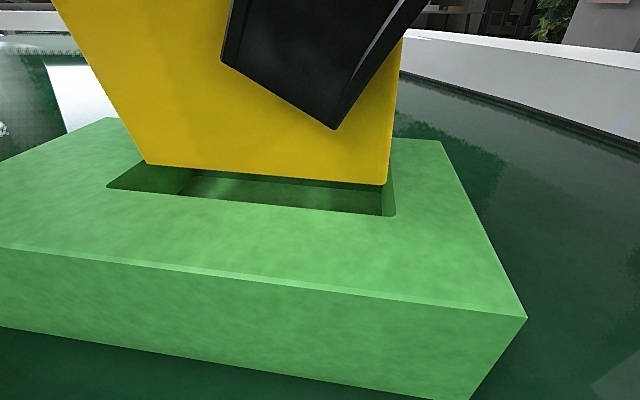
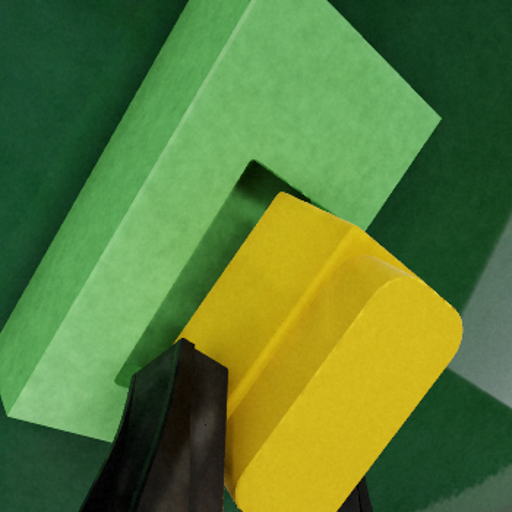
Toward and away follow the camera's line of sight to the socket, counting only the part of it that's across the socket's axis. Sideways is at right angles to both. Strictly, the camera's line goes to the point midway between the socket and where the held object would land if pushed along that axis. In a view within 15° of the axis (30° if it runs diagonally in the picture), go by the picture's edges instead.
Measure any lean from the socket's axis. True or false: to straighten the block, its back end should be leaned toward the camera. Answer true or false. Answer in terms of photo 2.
false
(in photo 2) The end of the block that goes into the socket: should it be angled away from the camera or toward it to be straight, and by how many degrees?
Toward the camera, 10°
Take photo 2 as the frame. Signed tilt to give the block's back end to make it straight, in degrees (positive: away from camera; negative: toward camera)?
+10°
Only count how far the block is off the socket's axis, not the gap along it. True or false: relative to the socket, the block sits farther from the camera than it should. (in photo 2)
True
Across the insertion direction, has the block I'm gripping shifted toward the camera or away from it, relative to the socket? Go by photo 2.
It has shifted away from the camera.
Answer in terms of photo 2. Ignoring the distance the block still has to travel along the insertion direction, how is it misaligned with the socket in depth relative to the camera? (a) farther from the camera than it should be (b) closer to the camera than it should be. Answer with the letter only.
a
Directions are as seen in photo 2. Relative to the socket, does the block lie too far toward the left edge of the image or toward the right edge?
It lies too far toward the right edge.
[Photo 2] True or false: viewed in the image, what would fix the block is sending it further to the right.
False
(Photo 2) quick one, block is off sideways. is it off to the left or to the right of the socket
to the right
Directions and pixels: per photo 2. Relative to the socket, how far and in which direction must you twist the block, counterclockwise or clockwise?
Twist it 5° counterclockwise.
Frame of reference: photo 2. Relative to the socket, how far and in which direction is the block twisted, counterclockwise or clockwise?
It's twisted 5° clockwise.
